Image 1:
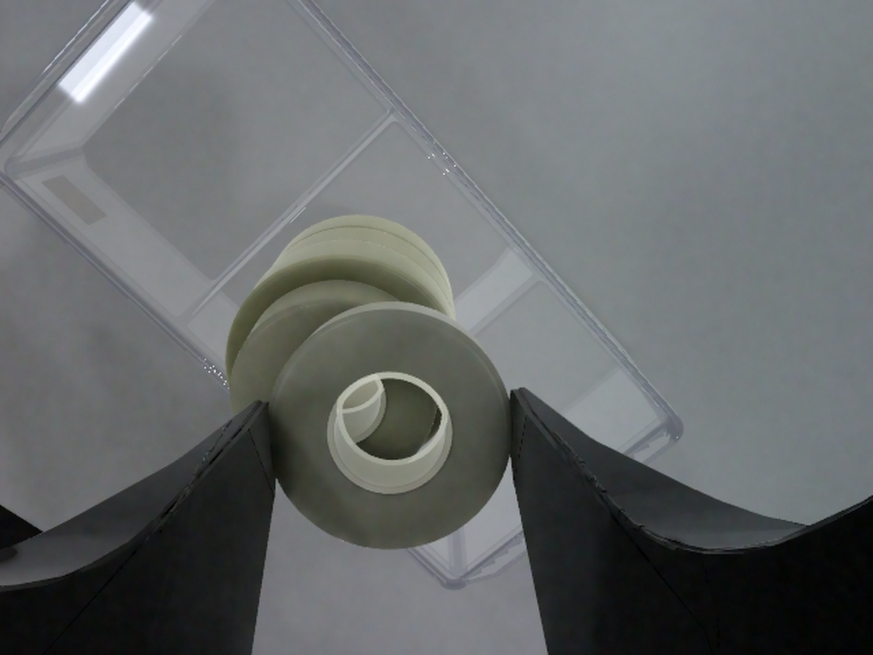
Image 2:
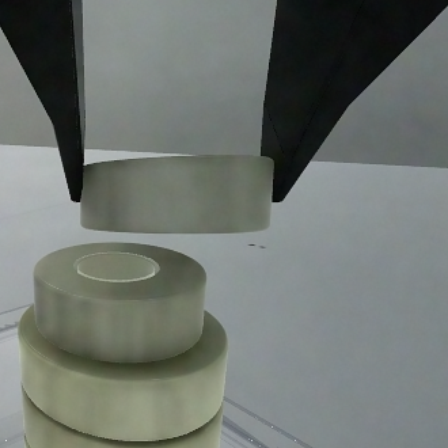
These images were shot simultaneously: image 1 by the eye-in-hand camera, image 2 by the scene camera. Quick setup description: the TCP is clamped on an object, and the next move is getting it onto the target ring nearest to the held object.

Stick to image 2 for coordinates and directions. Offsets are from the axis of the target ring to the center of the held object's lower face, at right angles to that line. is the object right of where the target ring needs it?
yes
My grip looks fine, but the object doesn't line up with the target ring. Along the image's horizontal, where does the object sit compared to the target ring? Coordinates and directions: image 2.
To the right of it.
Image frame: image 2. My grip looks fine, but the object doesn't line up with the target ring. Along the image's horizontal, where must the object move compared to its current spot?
To the left of it.
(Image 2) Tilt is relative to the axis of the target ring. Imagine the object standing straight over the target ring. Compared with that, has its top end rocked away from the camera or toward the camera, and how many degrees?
Away from the camera, 12 degrees.
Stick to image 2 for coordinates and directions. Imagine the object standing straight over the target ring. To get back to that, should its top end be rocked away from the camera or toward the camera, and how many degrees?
Toward the camera, 12 degrees.
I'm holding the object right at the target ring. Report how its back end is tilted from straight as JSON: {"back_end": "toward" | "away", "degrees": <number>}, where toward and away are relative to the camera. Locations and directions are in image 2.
{"back_end": "away", "degrees": 12}
